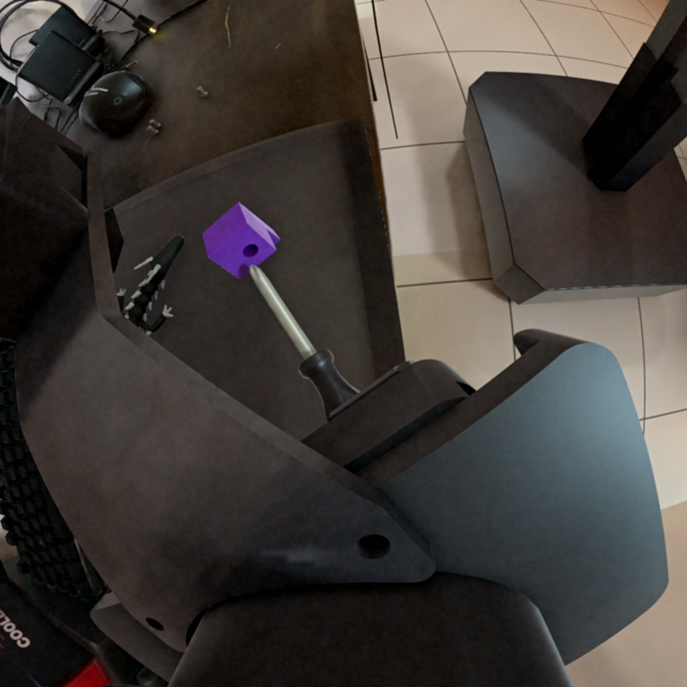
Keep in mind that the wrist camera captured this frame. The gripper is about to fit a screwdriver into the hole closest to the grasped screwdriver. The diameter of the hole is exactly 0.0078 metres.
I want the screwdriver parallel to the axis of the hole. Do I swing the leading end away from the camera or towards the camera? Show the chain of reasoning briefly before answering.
If it were straight, the screwdriver would be seen about 43° from end-on
It's seen about 59° from end-on
Its tail end leans 59 - 43 = 16° away from the camera, so its leading end points towards the camera
So: Away
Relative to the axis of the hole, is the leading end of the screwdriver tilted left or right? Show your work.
Leading end at x=251, y=265
50 mm back along its center line: x=310, y=354
If it were straight, that would be at x=285, y=351
The difference has a component of 21.9 px right
At about 2.57 px/mm, that's 21.9 / 2.57 = 8.5 mm
Its tail end leans asin(8.5 / 50) = 10° that way, so its leading end points left
So: Left
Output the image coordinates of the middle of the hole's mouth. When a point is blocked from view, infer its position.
x=250, y=250
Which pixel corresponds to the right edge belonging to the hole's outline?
x=258, y=247
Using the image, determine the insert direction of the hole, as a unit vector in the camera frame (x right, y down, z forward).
[-0.41, -0.77, 0.49]
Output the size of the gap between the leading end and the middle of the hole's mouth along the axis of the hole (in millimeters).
8.7 mm
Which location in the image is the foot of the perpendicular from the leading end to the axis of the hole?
x=255, y=262
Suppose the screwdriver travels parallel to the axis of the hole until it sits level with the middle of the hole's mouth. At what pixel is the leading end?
x=247, y=254
